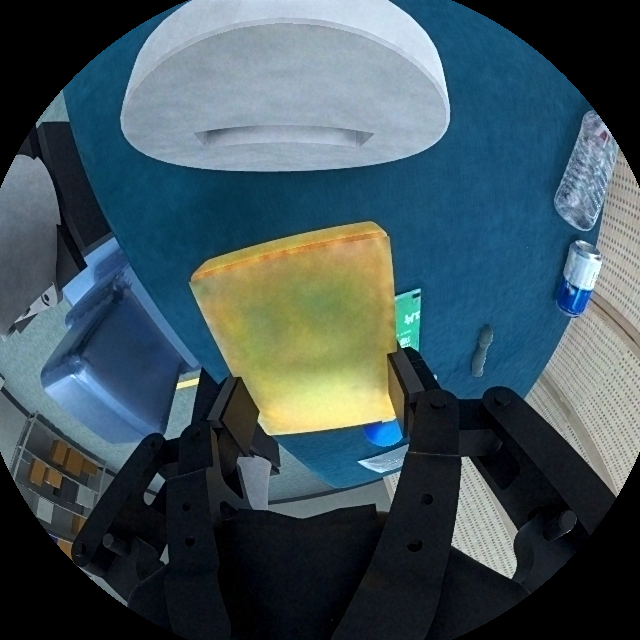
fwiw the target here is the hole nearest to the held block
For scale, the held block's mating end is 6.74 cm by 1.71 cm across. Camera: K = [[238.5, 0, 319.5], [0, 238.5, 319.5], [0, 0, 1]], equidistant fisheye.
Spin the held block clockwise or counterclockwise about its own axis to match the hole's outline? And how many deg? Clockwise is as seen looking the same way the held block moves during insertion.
clockwise, 11°
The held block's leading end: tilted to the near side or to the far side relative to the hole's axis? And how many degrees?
near side, 10°
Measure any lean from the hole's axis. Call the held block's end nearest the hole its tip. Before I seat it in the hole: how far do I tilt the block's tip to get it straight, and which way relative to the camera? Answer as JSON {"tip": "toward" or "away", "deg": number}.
{"tip": "away", "deg": 10}
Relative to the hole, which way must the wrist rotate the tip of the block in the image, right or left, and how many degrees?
Right, 14 degrees
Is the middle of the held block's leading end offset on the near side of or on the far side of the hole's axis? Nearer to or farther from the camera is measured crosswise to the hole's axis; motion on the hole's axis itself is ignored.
near side
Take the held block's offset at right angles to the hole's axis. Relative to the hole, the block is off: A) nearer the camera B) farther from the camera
A
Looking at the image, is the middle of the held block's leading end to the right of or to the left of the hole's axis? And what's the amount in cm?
left, 0.09 cm
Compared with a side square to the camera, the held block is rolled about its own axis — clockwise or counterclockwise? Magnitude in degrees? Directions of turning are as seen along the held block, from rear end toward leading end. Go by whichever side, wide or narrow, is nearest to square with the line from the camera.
counterclockwise, 11°
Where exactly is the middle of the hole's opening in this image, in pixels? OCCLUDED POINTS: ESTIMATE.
(284, 134)
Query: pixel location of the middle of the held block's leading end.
(280, 241)
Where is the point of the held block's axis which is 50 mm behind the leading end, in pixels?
(313, 356)
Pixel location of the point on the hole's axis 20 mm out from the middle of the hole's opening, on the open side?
(283, 178)
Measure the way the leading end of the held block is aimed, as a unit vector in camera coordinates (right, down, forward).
[-0.20, -0.83, -0.52]
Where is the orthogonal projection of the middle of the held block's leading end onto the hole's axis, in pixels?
(283, 240)
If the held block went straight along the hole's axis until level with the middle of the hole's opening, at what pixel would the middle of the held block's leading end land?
(282, 117)
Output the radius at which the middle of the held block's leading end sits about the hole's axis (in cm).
1.54 cm
